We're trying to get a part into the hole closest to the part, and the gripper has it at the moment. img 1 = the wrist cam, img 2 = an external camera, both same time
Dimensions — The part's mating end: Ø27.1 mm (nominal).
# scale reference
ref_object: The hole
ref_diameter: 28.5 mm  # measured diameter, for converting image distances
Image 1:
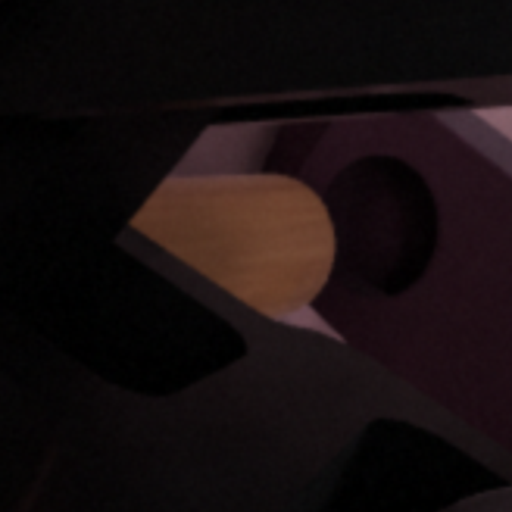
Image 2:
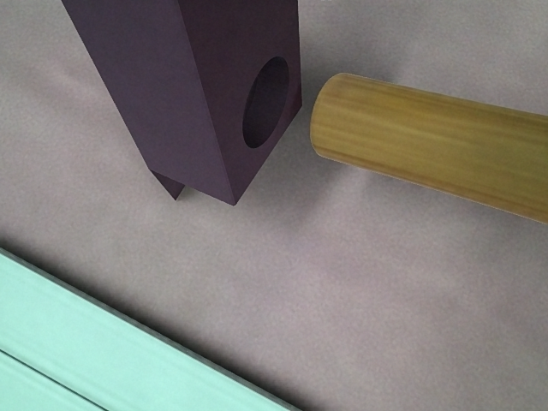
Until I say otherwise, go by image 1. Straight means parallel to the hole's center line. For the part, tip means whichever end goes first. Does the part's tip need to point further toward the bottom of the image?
Yes
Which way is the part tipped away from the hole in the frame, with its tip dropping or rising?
rising
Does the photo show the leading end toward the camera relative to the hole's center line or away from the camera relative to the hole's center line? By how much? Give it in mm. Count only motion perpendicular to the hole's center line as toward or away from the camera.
away, 14.3 mm
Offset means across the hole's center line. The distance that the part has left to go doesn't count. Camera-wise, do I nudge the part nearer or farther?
nearer
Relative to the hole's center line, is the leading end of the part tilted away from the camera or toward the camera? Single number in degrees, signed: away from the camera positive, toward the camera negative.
12
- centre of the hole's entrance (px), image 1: (375, 225)
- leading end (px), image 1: (273, 244)
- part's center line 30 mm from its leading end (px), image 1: (204, 254)
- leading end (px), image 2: (330, 114)
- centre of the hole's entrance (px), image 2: (267, 103)
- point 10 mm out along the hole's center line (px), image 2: (296, 114)
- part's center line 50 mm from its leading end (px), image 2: (492, 156)
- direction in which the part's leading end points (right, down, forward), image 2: [-0.80, -0.32, 0.51]
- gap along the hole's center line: 15.8 mm
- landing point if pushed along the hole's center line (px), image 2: (286, 100)
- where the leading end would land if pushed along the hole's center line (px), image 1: (316, 244)
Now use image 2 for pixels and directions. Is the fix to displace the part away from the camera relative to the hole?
No
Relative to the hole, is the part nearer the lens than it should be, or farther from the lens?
Farther
